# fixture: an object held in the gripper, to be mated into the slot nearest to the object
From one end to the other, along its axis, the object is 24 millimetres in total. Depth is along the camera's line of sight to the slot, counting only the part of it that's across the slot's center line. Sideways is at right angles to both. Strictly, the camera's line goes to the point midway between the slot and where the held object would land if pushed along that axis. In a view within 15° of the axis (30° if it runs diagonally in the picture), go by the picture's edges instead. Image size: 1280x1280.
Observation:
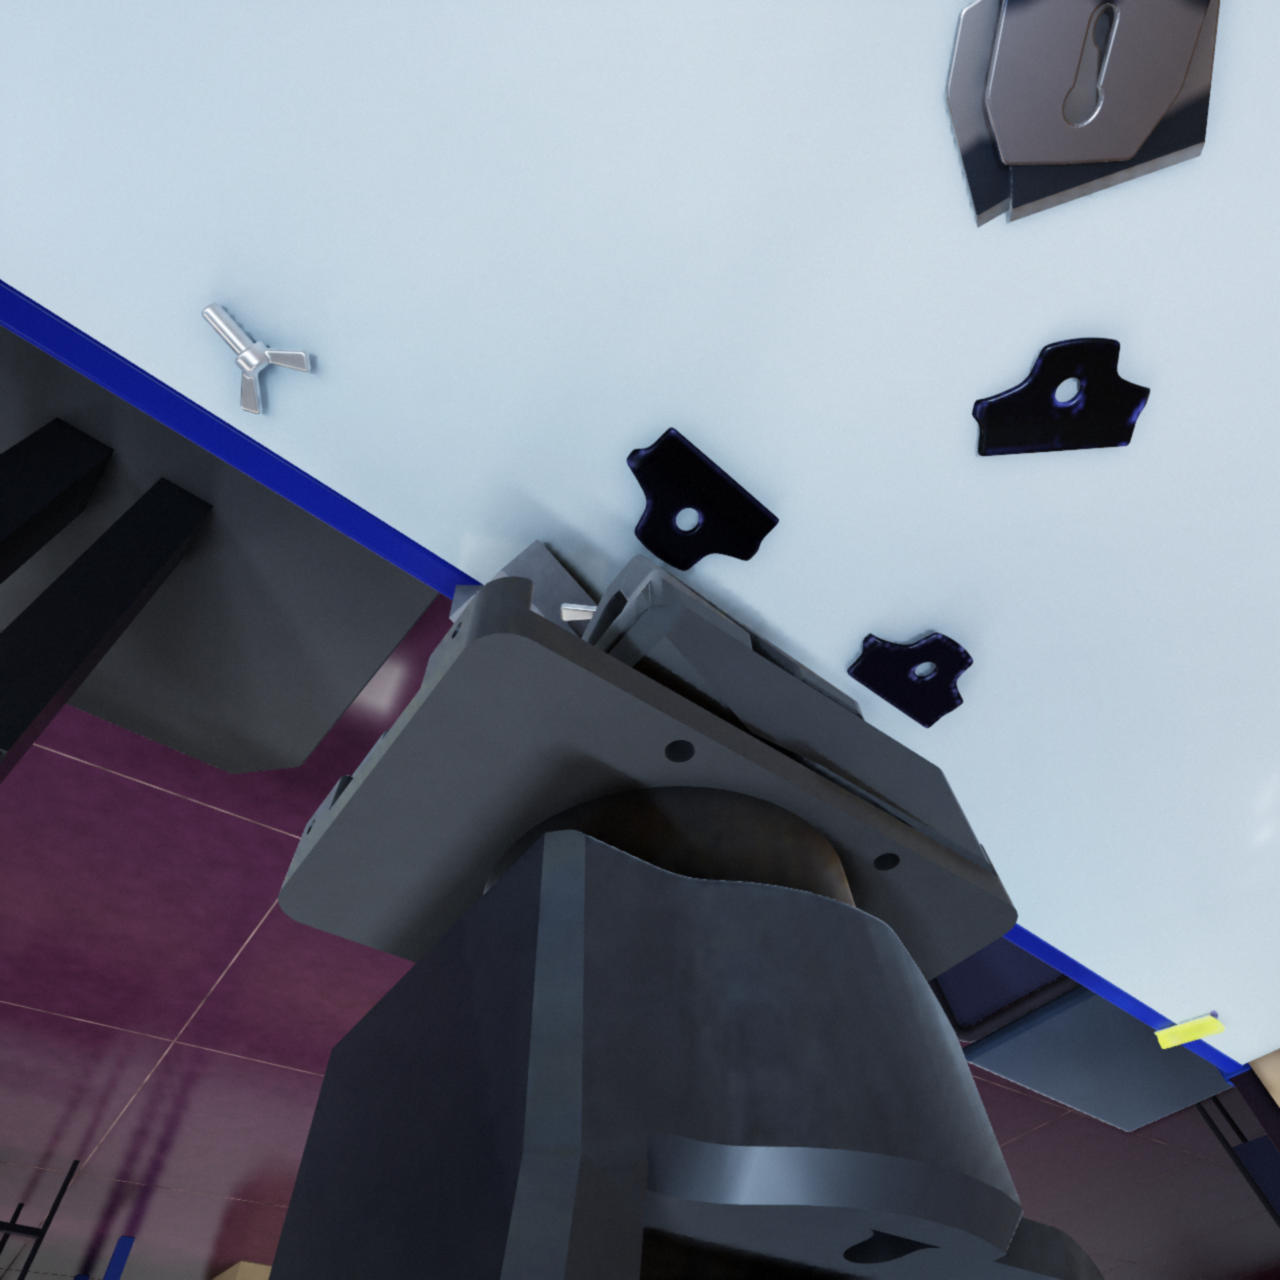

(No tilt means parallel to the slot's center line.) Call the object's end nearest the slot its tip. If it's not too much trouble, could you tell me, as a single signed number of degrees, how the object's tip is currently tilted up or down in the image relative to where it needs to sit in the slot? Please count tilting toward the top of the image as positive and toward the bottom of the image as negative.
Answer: -7°
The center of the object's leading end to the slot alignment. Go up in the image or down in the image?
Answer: down
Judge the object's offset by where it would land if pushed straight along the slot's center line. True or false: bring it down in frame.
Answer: True
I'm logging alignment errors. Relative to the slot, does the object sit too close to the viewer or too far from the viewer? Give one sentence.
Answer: It sits too close to the viewer.
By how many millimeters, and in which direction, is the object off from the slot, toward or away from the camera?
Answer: 4.9 mm toward the camera
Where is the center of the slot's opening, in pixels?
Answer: (602, 647)
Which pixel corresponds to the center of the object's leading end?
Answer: (590, 637)
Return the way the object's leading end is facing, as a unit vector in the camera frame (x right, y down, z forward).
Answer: [-0.60, 0.55, 0.58]
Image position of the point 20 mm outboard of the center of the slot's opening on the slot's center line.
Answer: (649, 614)
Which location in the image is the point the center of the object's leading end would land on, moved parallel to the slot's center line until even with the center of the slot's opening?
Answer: (584, 641)
